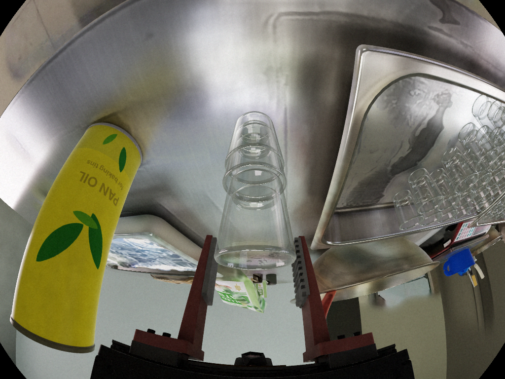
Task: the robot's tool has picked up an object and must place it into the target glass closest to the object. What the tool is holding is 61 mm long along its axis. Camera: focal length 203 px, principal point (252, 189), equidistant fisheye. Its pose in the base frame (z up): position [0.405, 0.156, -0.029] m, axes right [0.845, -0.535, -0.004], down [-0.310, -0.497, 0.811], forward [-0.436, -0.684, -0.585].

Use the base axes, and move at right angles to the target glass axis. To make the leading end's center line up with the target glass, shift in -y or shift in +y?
-y

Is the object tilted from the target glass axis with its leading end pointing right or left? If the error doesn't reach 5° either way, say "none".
none

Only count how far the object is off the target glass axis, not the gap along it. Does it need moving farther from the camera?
Yes.

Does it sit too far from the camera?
No.

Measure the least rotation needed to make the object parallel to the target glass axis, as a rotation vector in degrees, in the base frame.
[-1, 1, 0]

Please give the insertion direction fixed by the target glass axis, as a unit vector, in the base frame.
[0.00, 0.00, -1.00]

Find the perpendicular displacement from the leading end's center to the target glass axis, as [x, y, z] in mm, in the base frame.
[-4.3, -5.5, 0.0]
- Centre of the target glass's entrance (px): (254, 186)
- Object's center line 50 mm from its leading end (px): (255, 246)
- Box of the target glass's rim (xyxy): [225, 166, 284, 202]
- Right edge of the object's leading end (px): (281, 184)
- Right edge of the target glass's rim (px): (284, 186)
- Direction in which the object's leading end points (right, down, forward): [0.01, -0.82, 0.57]
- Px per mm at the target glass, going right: 1.2
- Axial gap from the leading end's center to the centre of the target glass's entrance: 3.1 mm
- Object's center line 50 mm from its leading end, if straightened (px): (255, 246)
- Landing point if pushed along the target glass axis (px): (255, 180)
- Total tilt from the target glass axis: 1°
